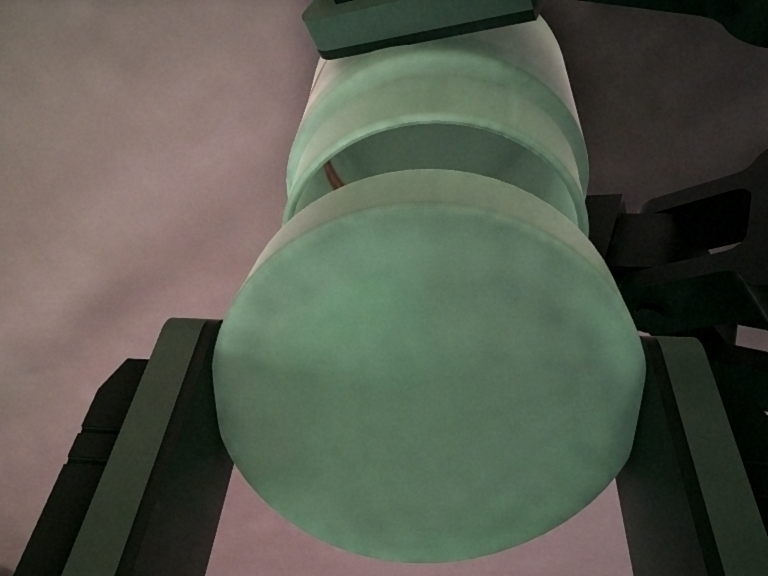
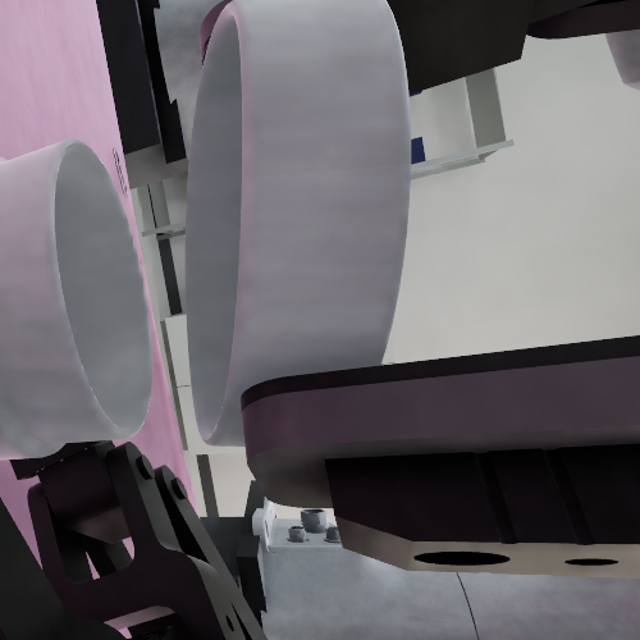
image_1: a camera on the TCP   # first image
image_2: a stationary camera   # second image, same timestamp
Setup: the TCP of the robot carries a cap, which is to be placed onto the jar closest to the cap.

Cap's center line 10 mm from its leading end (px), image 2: (284, 235)
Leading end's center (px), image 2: (201, 238)
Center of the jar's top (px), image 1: (433, 251)
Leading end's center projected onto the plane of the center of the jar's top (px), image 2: (97, 263)
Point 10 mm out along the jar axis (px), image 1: (432, 298)
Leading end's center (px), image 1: (428, 353)
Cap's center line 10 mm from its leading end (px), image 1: (427, 393)
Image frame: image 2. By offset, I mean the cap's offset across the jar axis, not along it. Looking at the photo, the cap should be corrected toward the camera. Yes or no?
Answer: No
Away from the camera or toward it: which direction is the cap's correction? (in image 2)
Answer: Away from the camera.
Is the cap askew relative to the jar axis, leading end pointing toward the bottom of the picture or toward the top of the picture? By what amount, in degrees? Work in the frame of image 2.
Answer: Up, 11°
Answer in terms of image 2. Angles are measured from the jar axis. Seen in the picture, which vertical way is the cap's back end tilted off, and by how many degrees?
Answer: Down, 11°
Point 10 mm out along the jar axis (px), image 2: (178, 275)
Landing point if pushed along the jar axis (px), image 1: (430, 282)
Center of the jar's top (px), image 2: (111, 288)
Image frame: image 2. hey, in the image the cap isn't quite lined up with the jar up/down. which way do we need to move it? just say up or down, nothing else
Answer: down
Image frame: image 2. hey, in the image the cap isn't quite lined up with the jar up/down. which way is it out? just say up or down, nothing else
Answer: up
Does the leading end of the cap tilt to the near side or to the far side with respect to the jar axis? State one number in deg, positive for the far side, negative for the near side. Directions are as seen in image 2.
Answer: -14
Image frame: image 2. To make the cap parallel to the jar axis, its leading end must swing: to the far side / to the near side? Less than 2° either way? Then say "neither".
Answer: Far side
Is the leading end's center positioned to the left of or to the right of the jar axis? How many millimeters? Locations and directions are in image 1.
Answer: Left, 0.4 mm
